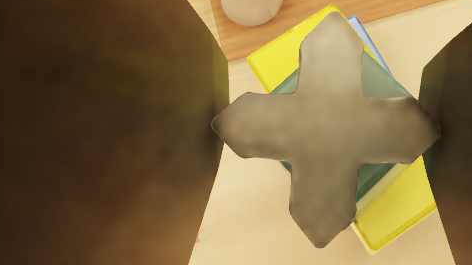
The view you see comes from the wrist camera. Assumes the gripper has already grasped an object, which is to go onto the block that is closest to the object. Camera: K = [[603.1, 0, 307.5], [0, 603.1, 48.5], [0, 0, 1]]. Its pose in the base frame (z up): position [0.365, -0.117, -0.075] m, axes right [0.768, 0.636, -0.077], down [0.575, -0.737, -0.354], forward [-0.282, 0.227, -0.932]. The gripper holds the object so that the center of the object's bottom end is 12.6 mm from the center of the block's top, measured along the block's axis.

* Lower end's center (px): (320, 123)
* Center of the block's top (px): (338, 118)
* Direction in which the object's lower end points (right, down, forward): [-0.02, 0.10, 0.99]
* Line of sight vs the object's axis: 3°
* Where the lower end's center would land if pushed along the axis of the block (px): (323, 138)
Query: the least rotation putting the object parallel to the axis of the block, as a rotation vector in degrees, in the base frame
[-8, -14, 0]
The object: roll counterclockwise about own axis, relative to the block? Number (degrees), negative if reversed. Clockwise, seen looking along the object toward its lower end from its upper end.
-1
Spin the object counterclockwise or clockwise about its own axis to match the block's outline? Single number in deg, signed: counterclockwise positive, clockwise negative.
1
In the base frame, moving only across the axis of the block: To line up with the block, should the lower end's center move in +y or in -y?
+y
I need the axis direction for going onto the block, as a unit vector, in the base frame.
[0.00, 0.00, -1.00]
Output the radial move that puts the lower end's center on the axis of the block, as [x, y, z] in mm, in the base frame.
[-0.2, 5.0, 0.0]
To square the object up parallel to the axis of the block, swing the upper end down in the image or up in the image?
Up
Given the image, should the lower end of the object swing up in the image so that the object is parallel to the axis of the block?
No
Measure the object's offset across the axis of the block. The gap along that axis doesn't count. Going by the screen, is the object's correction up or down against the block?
The correction is up on the screen.
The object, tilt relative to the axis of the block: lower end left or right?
Left
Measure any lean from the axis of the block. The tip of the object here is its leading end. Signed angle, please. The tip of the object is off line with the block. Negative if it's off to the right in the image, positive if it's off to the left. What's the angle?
5°
